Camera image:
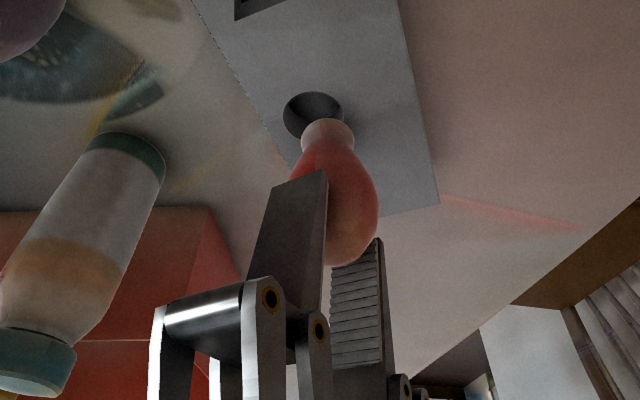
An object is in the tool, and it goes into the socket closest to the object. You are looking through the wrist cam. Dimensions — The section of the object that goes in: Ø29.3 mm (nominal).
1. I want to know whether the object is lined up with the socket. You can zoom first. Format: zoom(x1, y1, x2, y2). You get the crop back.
zoom(200, 30, 470, 300)
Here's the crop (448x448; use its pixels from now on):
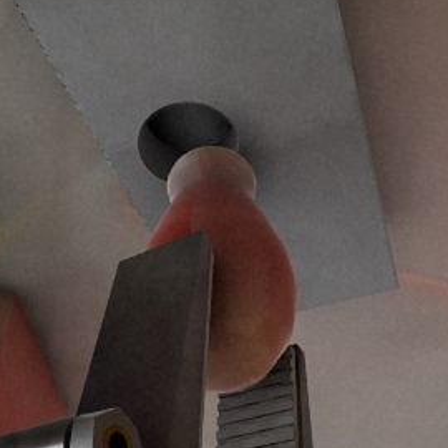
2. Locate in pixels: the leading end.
x=211, y=180
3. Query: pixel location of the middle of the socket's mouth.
x=188, y=146
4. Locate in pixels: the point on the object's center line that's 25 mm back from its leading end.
x=213, y=234
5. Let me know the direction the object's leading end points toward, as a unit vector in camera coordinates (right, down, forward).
[-0.01, -0.73, 0.68]
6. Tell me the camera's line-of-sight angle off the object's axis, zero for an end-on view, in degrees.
38
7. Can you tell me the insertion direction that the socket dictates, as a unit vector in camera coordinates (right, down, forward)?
[0.01, -0.73, 0.68]
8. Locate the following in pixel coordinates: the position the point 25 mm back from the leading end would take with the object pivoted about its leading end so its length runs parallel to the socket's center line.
x=212, y=234
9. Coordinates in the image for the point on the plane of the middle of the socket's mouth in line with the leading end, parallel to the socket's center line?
x=211, y=160
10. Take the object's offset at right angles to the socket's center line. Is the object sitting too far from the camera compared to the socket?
Yes
